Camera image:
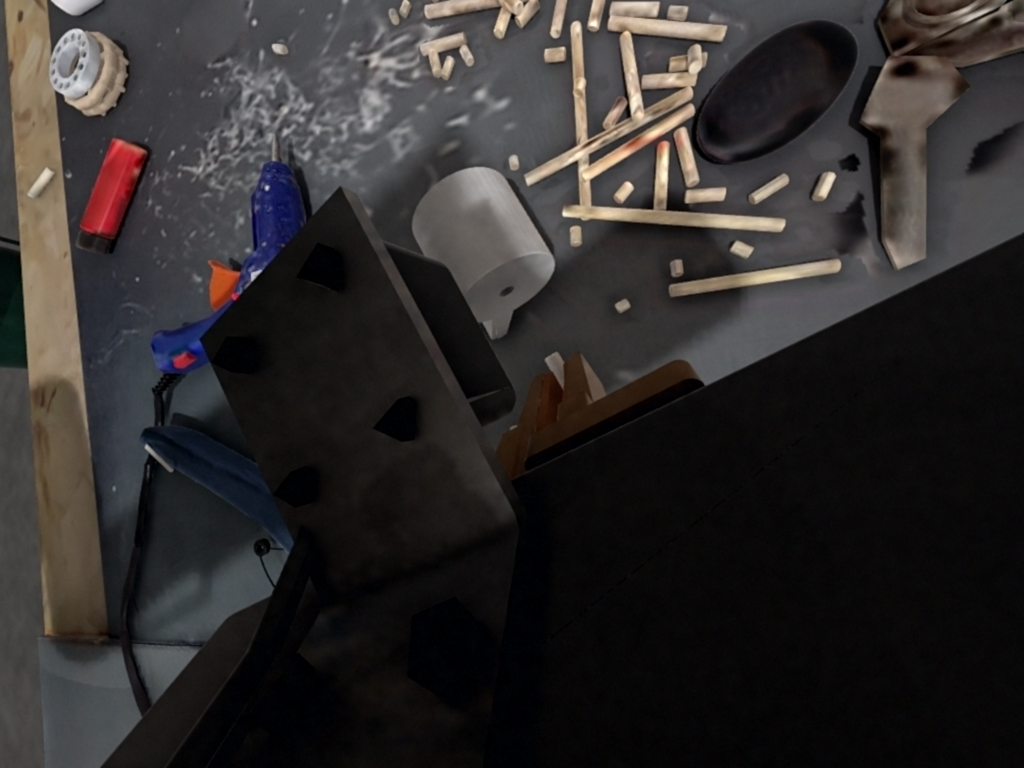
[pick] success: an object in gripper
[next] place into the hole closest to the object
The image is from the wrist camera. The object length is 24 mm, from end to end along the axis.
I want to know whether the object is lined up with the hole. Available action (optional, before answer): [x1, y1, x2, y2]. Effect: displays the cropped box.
[440, 230, 620, 410]
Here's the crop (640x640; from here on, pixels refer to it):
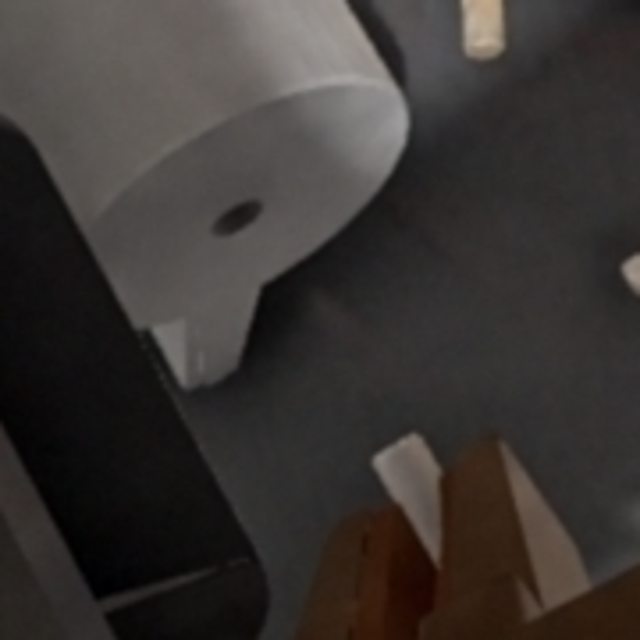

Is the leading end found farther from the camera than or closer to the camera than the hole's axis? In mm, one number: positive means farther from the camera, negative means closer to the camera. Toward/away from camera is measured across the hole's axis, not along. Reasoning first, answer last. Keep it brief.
Leading end at x=394, y=446, hole at x=237, y=218
Gap along the axis ≈ 29.1 mm
Pushed straight in, it lands at x=243, y=184
Its miss has a component of 26.2 px closer to the camera
Scale that way ≈ 4.31 px/mm
Offset = 26.2 / 4.31 = 6.1 mm
So: -6.1

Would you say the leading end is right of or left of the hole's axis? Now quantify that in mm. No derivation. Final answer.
right, 2.2 mm

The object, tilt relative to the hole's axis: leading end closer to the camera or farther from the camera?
closer

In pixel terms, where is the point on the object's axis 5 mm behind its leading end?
x=422, y=494

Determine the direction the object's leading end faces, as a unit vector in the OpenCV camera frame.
[-0.50, -0.87, 0.06]

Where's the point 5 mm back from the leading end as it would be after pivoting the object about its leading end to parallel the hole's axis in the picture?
x=422, y=494
